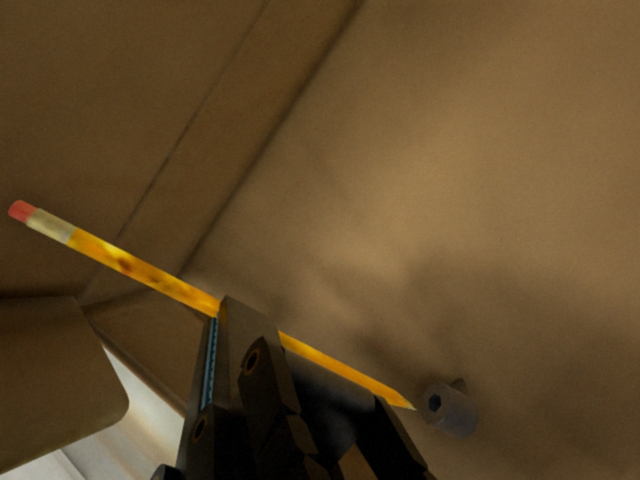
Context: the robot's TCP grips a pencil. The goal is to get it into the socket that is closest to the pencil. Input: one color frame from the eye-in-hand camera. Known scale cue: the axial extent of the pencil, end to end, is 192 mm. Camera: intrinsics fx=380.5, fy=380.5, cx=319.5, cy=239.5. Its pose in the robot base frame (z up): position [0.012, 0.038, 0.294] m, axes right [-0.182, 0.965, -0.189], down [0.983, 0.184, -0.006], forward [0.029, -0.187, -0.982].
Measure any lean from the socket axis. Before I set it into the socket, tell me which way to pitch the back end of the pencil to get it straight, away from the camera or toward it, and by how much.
Away from the camera by 7°

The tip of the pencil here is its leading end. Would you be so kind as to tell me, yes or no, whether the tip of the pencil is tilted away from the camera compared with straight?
Yes

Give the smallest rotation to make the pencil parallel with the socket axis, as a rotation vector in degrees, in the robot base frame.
[6, -1, 2]

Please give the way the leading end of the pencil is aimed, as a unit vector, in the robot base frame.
[0.37, 0.78, -0.51]

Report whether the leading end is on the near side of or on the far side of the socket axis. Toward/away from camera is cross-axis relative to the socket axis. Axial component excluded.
Near side

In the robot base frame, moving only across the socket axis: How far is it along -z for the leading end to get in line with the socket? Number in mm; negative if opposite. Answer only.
3.7

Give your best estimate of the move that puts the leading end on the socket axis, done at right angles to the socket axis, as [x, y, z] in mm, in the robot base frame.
[-6.3, 0.8, -3.7]

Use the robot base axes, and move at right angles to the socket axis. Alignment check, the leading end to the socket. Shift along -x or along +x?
-x
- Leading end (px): (417, 409)
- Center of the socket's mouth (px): (434, 402)
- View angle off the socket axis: 50°
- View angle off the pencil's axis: 45°
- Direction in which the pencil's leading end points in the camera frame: [0.78, 0.51, 0.37]
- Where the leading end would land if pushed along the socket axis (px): (431, 417)
